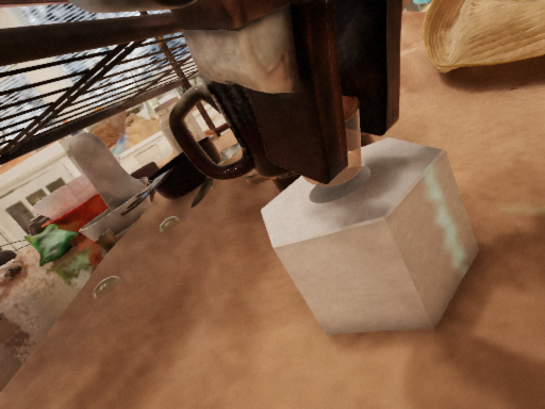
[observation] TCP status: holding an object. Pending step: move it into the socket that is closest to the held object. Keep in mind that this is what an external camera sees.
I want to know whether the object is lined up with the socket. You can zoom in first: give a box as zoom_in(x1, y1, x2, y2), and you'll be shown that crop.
zoom_in(260, 110, 390, 240)
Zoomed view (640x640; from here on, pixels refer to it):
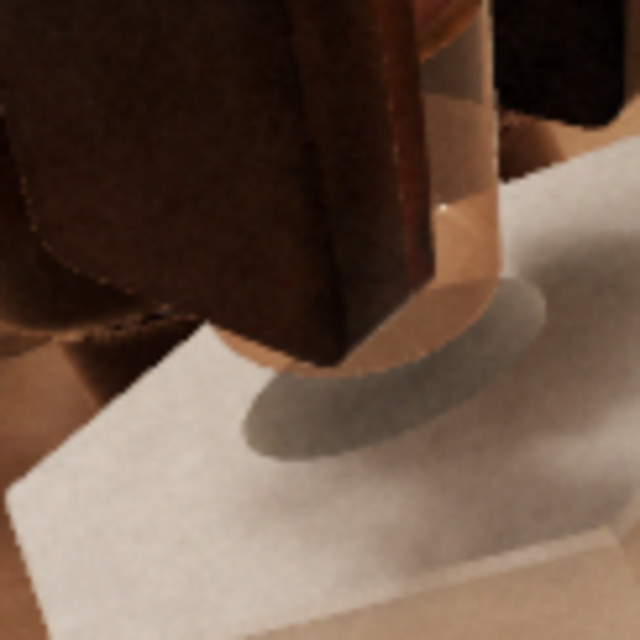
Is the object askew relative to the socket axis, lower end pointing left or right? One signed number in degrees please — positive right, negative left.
-13
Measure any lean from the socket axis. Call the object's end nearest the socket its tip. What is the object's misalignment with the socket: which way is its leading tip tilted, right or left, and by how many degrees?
Left, 13 degrees
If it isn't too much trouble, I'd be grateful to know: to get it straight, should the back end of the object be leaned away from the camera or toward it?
Away
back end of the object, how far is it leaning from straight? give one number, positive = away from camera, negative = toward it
-18°
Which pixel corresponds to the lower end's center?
(350, 284)
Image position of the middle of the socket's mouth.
(388, 365)
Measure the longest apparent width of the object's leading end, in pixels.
304
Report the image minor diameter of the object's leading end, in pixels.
182
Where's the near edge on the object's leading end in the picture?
(381, 377)
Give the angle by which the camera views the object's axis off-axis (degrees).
54
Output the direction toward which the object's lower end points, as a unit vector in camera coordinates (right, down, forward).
[0.25, 0.73, 0.64]
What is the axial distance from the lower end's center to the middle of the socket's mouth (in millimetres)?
6
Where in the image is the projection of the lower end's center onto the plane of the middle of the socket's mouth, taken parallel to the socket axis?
(389, 365)
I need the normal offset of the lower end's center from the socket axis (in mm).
0
